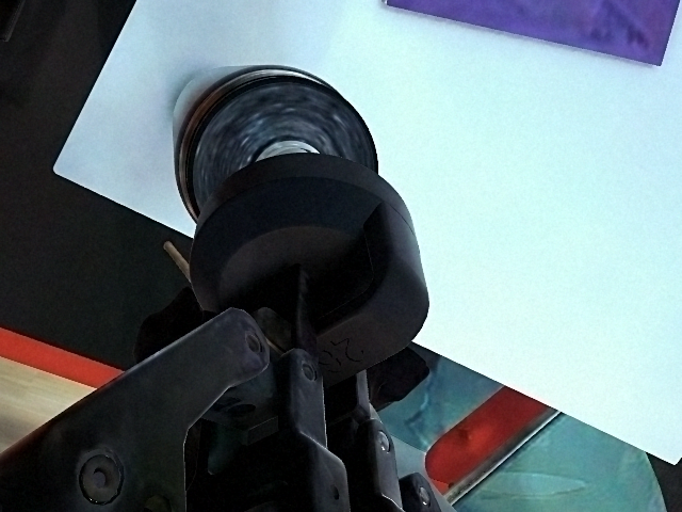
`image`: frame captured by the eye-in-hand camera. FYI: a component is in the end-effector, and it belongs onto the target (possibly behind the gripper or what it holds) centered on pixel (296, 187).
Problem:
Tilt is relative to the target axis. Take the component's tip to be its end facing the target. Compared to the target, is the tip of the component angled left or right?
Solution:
Right.
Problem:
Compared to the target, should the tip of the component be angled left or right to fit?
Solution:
Left.
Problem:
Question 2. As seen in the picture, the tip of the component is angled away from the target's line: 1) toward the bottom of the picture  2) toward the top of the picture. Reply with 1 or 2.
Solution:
2
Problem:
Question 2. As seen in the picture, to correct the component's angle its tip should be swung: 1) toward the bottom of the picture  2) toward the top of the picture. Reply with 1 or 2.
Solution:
1
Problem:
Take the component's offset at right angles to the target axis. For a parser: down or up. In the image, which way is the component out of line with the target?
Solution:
down
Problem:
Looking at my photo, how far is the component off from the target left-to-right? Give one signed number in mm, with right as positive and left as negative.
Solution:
-1 mm
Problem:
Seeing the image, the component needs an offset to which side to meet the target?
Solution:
The right
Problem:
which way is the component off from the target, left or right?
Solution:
left
